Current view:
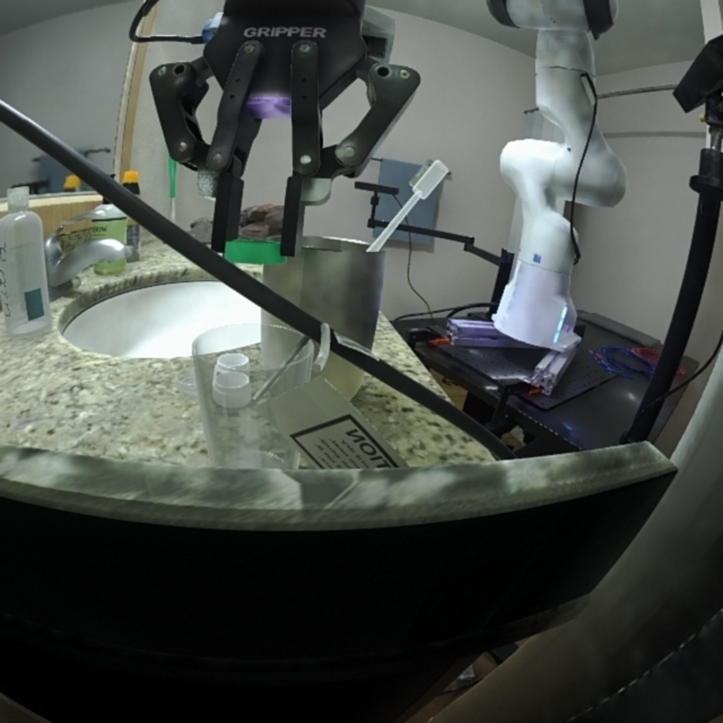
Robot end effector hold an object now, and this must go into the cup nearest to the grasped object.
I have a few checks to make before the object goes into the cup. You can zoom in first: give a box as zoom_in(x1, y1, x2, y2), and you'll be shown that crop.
zoom_in(210, 200, 400, 390)
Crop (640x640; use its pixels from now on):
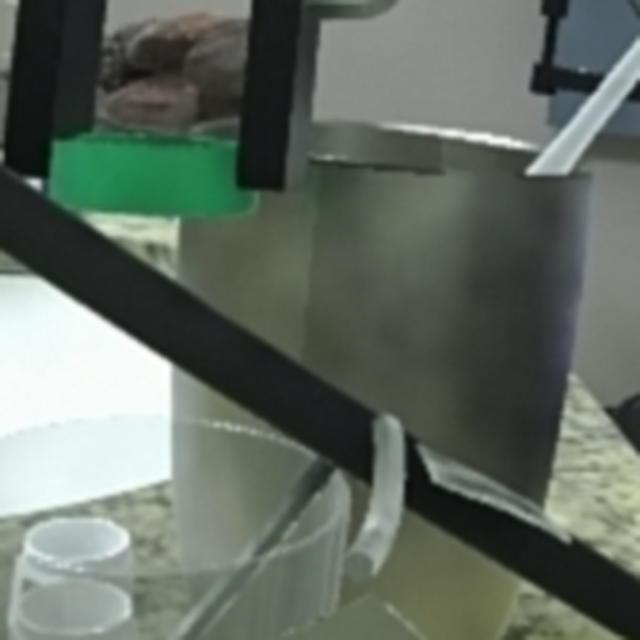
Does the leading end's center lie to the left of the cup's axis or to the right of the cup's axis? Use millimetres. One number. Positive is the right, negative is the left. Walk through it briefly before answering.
Leading end at (152, 205), cup at (144, 482)
Gap along the axis ≈ 30.0 mm
Pushed straight in, it lands at (144, 405)
Its miss has a component of 1.8 px to the left
Scale that way ≈ 7.18 px/mm
Offset = 1.8 / 7.18 = 0.3 mm
Answer: -0.3
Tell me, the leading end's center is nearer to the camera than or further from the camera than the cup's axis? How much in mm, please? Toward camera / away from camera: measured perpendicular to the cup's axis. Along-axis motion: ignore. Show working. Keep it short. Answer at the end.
Leading end at (152, 205), cup at (144, 482)
Gap along the axis ≈ 30.0 mm
Pushed straight in, it lands at (144, 405)
Its miss has a component of 77.1 px further from the camera
Scale that way ≈ 2.48 px/mm
Offset = 77.1 / 2.48 = 31.1 mm
Answer: 31.1 mm further
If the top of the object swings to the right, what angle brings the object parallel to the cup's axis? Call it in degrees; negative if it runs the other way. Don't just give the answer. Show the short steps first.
Leading end at (152, 205)
10 mm back along its center line: (157, 136)
If it were straight, that would be at (157, 136)
The difference has a component of 0.3 px to the right
At about 7.04 px/mm, that's 0.3 / 7.04 = 0.0 mm
Its top leans asin(0.0 / 10) = 0° that way
Answer: 0
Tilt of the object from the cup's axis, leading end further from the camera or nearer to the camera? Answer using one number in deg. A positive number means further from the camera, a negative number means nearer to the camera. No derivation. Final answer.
-4
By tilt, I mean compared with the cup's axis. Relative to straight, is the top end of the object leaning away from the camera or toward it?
It leans 4 degrees away from the camera.
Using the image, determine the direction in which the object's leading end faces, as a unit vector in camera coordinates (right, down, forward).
[-0.11, 0.93, 0.34]
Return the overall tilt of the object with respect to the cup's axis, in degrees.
4
